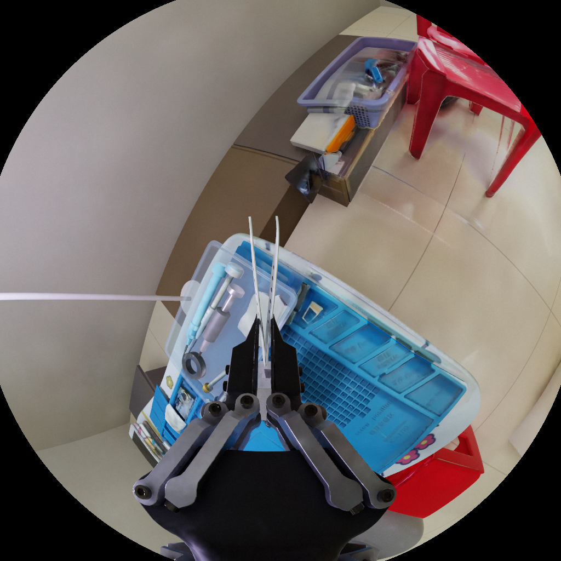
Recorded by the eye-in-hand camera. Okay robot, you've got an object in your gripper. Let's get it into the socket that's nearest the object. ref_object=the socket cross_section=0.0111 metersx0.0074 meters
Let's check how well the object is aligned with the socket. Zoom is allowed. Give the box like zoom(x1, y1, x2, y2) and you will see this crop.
zoom(220, 320, 320, 420)
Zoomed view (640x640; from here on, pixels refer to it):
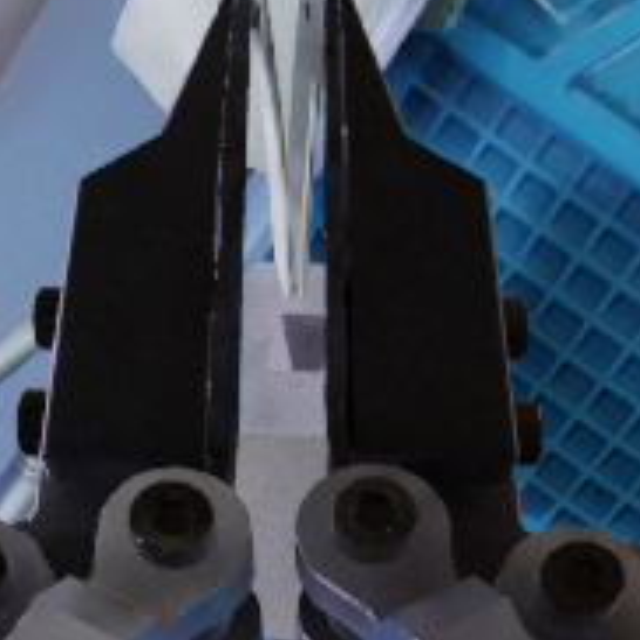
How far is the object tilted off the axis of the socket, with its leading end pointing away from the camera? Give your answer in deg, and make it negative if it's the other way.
+10
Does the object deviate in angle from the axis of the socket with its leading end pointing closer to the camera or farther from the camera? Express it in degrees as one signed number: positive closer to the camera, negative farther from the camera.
-10
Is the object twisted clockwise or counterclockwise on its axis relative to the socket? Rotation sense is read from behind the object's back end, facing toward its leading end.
Counterclockwise
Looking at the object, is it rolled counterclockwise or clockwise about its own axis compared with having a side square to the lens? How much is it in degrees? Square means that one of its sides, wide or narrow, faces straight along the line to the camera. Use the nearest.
Counterclockwise, 10°
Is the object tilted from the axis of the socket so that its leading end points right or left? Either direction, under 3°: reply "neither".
Left
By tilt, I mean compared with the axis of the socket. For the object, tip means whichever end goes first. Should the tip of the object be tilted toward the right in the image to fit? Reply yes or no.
yes
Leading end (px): [291, 275]
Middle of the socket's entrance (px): [300, 342]
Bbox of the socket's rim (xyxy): [263, 312, 337, 372]
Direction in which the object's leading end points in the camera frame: [-0.04, 0.90, 0.44]
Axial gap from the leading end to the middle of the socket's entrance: 11.6 mm
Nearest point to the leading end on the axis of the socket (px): [289, 275]
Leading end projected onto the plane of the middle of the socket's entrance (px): [302, 341]
